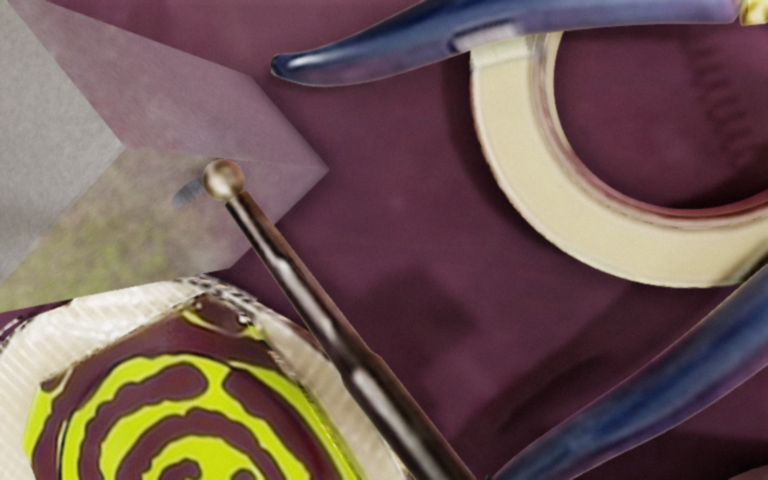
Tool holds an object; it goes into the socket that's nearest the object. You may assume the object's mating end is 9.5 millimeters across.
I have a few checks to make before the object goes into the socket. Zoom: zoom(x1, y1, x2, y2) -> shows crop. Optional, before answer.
zoom(130, 50, 350, 270)
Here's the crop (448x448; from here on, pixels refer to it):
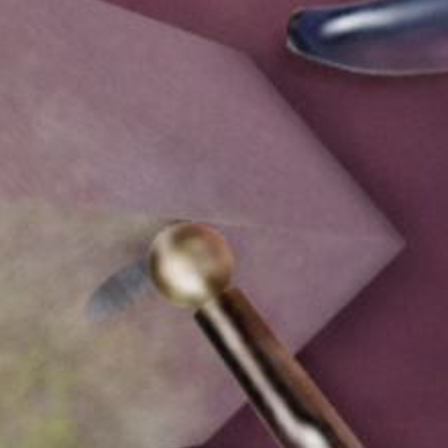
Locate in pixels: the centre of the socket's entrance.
[124, 289]
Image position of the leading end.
[165, 232]
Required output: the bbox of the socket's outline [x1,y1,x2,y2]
[82, 256, 164, 321]
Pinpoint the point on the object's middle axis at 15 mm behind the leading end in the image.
[244, 336]
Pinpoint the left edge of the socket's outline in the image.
[85, 319]
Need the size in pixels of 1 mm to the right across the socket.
8.7
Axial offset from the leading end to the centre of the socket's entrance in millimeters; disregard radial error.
0.1 mm
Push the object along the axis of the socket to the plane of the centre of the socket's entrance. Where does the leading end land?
[164, 231]
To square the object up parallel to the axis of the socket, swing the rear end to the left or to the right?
Right
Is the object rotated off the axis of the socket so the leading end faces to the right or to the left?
Right
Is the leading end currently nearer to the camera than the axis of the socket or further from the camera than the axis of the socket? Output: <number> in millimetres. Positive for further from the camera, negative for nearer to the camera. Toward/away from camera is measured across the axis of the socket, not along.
-6.6
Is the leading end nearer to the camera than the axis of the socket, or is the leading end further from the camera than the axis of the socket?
Nearer
